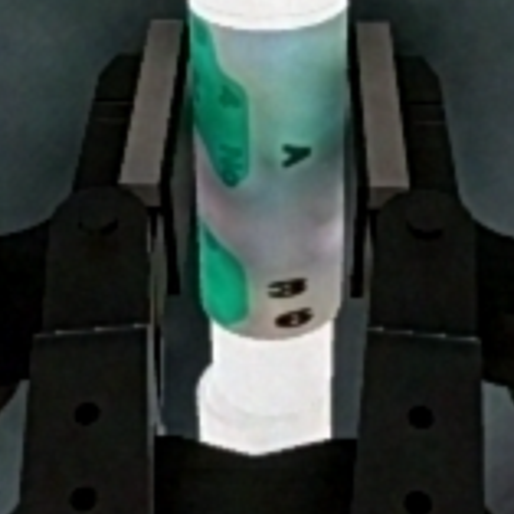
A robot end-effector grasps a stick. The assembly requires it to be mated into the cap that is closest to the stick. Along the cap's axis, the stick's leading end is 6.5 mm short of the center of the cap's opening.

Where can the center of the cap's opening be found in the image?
[263, 386]
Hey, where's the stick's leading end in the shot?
[272, 373]
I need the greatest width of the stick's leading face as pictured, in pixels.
117 px
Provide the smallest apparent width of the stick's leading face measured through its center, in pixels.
80 px
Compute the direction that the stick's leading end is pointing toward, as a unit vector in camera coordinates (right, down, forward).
[0.01, 0.90, 0.43]
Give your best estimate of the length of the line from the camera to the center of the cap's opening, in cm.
20.9 cm
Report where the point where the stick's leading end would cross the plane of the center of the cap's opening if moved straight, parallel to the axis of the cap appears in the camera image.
[273, 404]
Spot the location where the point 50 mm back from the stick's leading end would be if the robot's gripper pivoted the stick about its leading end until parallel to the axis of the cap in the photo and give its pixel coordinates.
[262, 109]
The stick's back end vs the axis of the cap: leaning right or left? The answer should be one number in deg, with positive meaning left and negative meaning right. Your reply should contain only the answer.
-1
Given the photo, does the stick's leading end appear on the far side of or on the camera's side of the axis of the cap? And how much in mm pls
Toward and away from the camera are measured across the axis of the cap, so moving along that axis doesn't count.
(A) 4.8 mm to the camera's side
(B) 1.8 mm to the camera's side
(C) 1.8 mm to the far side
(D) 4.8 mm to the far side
A
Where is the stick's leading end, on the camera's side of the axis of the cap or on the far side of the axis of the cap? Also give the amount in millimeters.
camera's side, 4.8 mm
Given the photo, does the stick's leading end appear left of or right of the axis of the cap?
right
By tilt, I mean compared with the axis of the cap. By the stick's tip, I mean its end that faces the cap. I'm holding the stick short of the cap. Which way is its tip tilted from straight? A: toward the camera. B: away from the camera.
B
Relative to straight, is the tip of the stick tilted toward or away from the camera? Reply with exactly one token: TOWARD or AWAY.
AWAY
